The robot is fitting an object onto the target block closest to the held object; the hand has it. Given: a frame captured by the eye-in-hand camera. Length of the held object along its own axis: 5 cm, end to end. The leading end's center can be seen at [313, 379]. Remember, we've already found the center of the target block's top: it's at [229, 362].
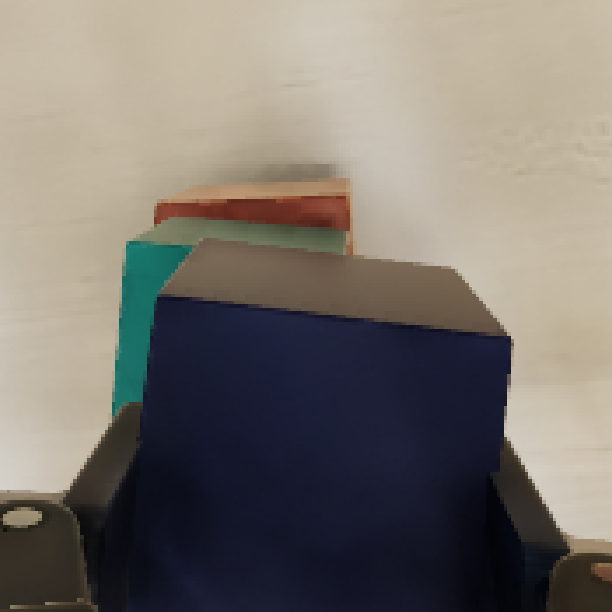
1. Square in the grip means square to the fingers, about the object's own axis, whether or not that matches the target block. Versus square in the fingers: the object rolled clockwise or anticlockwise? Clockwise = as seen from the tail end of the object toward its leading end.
Clockwise
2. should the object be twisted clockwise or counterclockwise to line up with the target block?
counterclockwise
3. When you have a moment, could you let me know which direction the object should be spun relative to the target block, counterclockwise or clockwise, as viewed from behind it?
Counterclockwise
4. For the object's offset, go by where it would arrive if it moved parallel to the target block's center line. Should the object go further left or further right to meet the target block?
left
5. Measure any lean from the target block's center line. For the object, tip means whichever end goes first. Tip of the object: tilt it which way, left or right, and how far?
3° to the right
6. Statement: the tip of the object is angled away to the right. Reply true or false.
false
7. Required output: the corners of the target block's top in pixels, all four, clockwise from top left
[123, 239], [352, 258], [337, 488], [105, 465]
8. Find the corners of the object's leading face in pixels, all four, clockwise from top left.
[201, 236], [456, 267], [426, 524], [170, 492]
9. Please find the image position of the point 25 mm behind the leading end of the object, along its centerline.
[313, 427]
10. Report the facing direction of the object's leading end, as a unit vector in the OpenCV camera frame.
[0.01, 0.03, 1.00]
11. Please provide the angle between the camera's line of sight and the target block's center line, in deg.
17°
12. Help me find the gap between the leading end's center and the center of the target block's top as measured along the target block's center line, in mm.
4.0 mm
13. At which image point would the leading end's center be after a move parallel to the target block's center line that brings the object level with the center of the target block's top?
[314, 373]
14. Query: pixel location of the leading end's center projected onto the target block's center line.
[226, 368]
